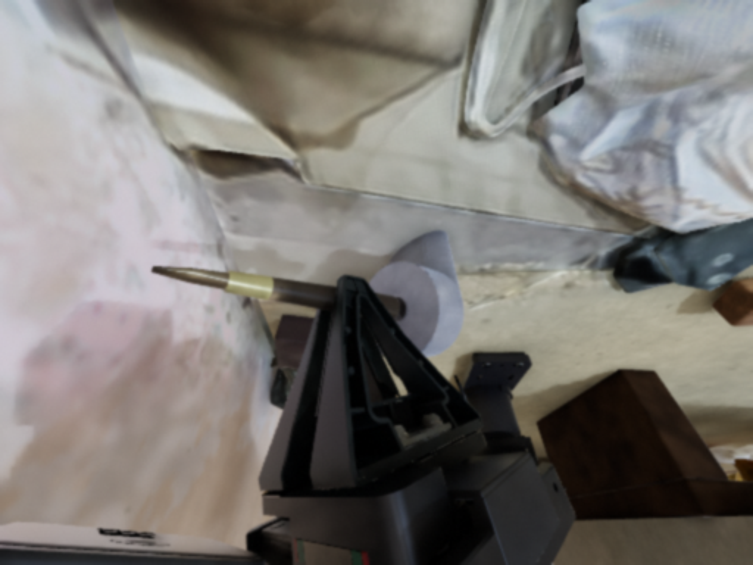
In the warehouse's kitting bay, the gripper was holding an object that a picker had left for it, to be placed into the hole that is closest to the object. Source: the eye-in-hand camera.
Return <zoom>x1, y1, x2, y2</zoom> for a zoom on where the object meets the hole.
<zoom>300, 240, 450, 390</zoom>
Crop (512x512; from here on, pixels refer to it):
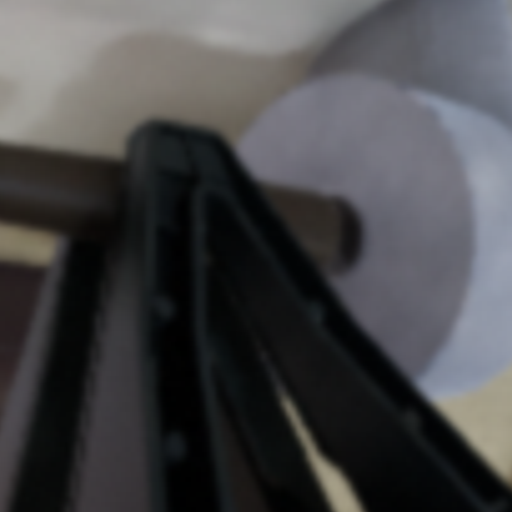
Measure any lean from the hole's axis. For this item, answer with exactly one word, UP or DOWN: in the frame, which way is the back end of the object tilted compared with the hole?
UP
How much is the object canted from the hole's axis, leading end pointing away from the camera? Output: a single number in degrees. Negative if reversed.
-7
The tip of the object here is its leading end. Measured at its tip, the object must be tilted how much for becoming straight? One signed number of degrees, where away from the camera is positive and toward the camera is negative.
+7°
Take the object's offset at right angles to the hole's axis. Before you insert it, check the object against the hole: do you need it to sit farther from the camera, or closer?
Farther
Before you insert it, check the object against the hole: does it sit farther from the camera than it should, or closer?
Closer
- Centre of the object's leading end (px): (313, 233)
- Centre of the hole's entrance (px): (327, 236)
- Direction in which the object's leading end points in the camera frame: [0.74, 0.17, 0.65]
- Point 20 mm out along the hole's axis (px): (253, 228)
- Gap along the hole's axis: 10.9 mm
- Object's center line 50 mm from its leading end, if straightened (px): (70, 206)
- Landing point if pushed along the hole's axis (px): (351, 237)
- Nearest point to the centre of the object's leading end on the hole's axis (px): (288, 232)
